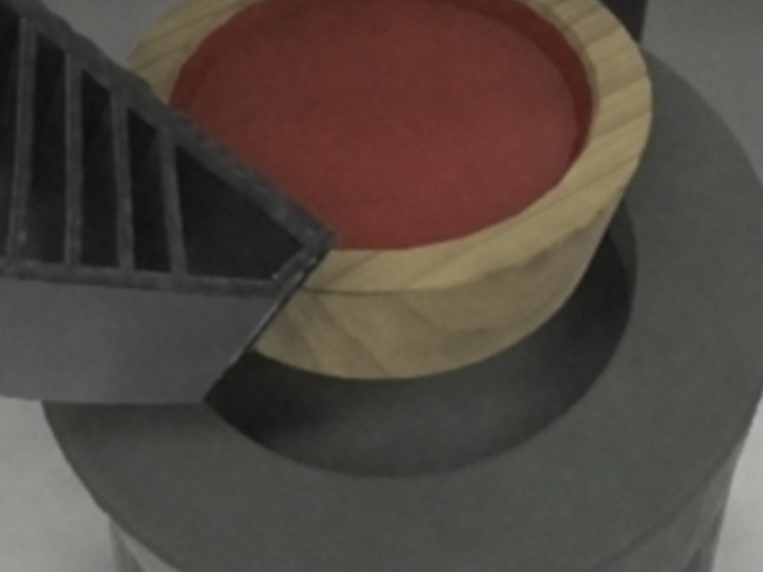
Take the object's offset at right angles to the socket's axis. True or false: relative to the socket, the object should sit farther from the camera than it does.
True
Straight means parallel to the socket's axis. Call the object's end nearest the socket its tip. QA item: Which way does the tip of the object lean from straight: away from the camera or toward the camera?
The tip leans 9° toward the camera.
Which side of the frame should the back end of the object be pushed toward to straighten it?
Left
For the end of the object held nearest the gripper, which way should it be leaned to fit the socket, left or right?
left
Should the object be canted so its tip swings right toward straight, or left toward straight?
Right
